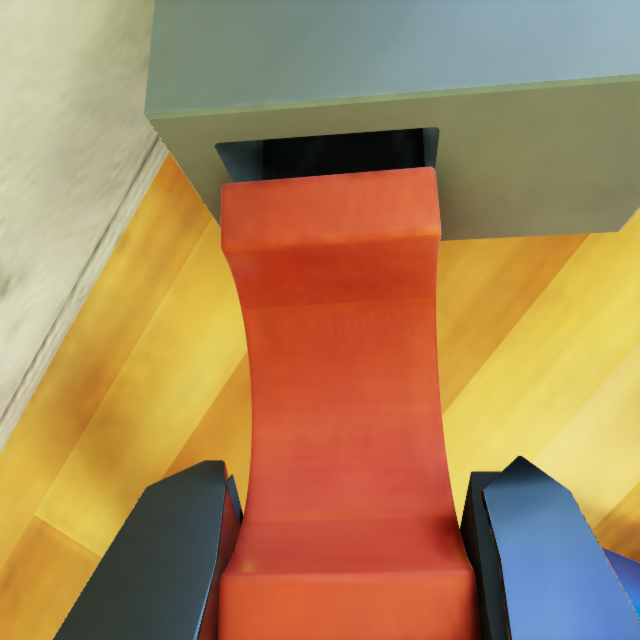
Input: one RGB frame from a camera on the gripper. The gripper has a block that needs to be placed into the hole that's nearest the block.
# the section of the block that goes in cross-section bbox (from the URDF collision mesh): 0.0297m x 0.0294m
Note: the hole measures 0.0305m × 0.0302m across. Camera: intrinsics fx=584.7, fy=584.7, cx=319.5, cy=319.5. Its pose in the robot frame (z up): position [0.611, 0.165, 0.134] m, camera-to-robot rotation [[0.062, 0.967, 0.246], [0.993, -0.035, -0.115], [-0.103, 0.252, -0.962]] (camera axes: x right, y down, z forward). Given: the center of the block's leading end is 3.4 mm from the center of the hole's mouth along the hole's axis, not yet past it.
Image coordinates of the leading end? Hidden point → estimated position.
[333, 217]

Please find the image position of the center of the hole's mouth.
[335, 190]

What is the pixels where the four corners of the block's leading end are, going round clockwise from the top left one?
[219, 180], [435, 162], [421, 245], [260, 257]

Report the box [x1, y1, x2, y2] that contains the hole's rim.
[212, 126, 440, 235]

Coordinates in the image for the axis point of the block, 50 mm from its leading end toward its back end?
[349, 550]

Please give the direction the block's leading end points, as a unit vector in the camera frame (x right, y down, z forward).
[-0.04, -0.96, 0.27]

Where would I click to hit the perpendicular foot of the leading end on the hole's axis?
[335, 210]

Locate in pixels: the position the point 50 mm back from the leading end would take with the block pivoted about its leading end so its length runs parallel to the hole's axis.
[336, 550]

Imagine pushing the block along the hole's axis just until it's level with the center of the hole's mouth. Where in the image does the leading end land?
[333, 198]

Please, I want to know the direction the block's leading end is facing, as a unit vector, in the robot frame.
[-0.87, -0.03, -0.50]

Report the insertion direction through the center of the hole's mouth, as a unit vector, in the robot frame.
[-0.86, 0.00, -0.51]

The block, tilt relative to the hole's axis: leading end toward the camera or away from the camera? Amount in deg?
Toward, 1°

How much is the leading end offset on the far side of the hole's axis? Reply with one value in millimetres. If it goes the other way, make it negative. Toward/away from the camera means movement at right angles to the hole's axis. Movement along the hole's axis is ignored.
2.7

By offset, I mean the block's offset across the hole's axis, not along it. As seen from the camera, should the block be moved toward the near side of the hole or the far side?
near

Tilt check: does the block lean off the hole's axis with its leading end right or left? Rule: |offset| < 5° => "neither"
neither

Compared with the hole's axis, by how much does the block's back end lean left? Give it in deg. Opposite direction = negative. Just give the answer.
-2

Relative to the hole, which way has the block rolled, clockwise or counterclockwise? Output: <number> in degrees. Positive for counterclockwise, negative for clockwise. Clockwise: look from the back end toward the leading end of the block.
-1

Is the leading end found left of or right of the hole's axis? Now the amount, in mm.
Left, 0.2 mm
